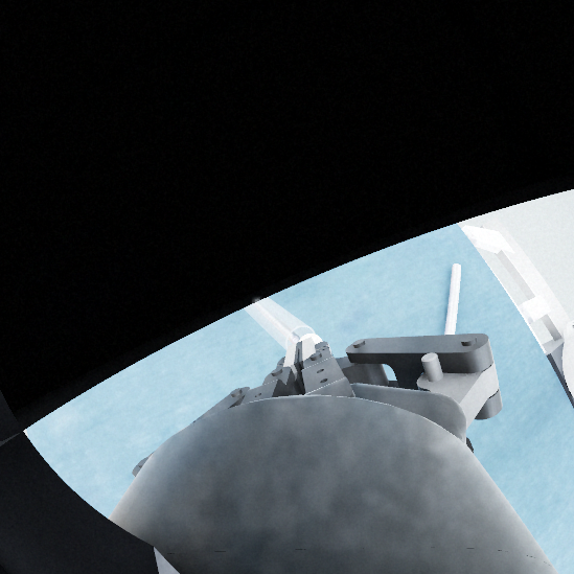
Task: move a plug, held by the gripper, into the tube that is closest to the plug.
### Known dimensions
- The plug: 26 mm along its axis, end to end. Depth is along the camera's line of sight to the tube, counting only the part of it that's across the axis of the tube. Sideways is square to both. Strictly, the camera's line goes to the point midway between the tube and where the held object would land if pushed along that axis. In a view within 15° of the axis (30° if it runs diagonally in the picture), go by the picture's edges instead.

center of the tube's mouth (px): [301, 341]
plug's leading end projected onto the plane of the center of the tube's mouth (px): [306, 341]
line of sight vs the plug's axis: 18°
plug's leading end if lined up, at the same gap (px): [305, 344]
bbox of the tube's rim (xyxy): [287, 327, 314, 355]
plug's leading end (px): [310, 344]
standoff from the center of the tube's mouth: 5.8 mm
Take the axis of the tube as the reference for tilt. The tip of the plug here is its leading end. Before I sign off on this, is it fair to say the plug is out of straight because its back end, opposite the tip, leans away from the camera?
No
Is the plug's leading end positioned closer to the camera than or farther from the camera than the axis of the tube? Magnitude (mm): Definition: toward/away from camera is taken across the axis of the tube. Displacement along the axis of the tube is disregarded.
farther, 3.1 mm
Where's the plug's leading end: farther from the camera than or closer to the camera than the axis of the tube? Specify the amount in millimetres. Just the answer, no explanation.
farther, 3.1 mm
